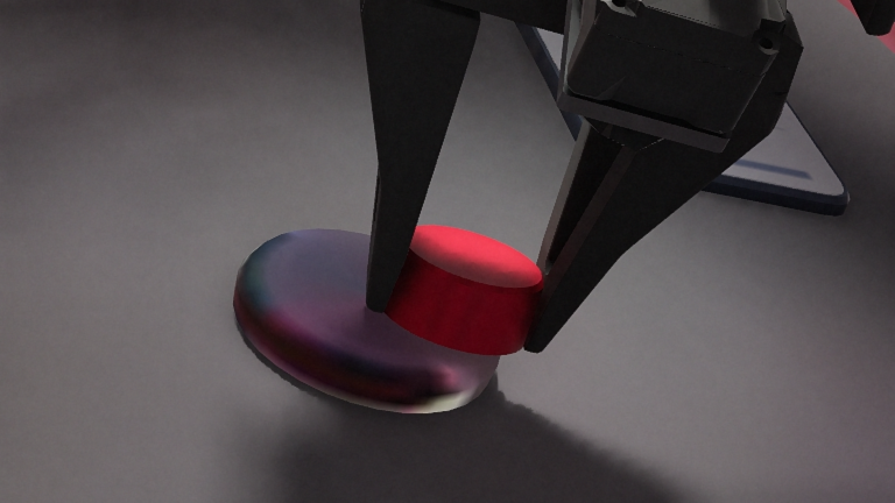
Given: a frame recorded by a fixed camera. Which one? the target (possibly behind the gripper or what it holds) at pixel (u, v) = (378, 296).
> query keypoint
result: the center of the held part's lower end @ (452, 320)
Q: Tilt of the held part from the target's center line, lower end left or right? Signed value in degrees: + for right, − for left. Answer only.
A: 3
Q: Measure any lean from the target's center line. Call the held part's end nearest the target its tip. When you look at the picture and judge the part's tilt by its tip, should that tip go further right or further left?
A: The tip should go further left.
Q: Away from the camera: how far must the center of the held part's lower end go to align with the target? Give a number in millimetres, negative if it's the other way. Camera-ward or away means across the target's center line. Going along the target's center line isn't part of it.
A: 6.1
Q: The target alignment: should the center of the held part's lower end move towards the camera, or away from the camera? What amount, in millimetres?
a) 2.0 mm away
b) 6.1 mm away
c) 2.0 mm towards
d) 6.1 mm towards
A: b
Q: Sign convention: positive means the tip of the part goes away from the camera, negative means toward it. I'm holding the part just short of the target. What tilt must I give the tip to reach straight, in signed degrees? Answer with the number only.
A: 9
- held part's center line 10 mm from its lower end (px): (466, 274)
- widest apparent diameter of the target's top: 253 px
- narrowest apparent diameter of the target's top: 125 px
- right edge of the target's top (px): (498, 340)
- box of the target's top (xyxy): [255, 226, 497, 372]
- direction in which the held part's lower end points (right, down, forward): [-0.29, 0.90, 0.32]
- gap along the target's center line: 4.1 mm
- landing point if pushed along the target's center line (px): (445, 337)
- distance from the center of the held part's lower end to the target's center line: 16.5 mm
